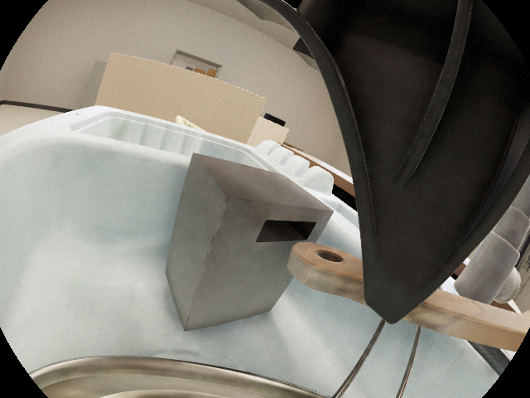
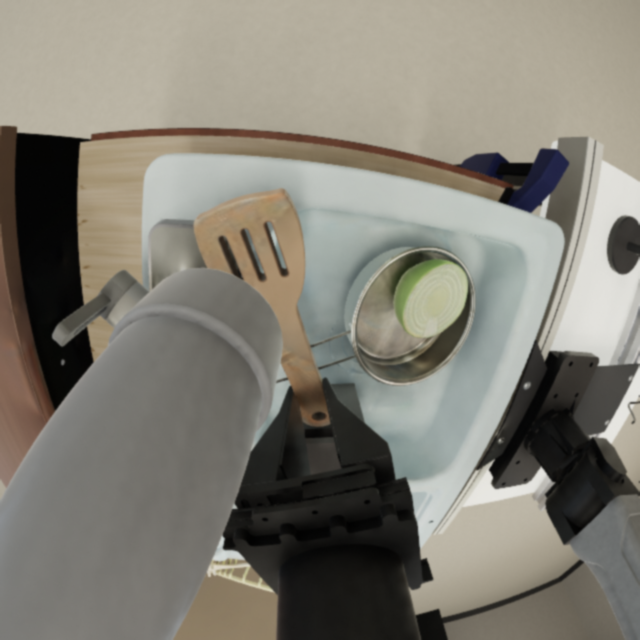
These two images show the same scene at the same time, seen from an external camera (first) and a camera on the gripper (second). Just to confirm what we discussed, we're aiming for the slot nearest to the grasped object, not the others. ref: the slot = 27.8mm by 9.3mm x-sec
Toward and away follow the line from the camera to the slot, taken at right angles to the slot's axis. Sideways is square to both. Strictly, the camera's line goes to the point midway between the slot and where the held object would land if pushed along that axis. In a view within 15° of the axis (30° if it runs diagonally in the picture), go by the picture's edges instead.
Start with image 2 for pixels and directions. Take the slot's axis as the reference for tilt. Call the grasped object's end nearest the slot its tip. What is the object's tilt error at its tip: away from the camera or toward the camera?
The tip is off by 16° away from the camera.
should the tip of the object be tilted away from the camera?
no
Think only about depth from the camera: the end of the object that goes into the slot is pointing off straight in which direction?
Away from the camera
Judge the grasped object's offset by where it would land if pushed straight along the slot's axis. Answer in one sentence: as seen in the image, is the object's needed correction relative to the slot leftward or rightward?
Its needed correction is rightward.
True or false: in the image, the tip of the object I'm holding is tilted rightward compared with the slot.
True
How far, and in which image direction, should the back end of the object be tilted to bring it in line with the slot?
13° to the right
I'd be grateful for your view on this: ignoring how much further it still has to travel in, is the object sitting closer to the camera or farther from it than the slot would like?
farther
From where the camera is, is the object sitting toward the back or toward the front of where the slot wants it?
back
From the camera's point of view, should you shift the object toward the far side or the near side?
The near side
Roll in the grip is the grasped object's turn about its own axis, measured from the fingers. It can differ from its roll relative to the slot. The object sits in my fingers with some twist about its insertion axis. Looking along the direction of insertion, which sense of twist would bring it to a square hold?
Counterclockwise
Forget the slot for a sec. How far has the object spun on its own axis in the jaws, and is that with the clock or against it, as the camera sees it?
3 degrees with the clock
